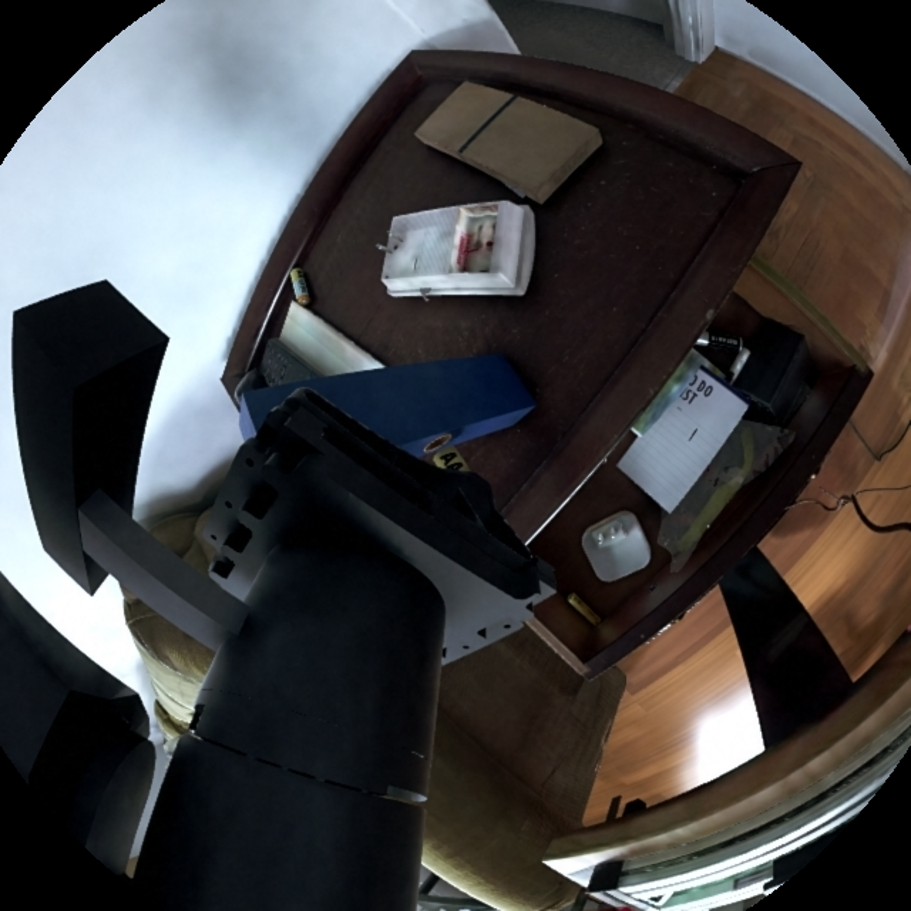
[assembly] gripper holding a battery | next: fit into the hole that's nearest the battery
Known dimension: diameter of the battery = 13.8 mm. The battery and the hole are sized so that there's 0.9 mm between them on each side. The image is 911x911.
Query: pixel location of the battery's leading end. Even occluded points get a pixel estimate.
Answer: (443, 452)

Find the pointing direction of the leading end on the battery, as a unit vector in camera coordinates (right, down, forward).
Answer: [-0.52, -0.78, 0.33]

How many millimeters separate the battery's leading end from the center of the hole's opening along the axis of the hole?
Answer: 5.8 mm

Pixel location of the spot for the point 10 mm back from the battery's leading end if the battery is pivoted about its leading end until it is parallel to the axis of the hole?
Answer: (452, 467)

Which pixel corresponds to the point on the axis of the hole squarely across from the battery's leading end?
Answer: (442, 452)

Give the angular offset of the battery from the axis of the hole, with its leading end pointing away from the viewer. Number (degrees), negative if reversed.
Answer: +8.3

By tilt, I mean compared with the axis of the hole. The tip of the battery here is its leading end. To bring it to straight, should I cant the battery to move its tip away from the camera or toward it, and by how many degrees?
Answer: Tip toward the camera, 8.3°

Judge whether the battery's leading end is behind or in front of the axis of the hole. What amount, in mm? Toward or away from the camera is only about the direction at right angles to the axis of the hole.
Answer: Hard to tell from this view: probably between 4.0 mm in front and 10.0 mm behind. A closer look or another angle would help.
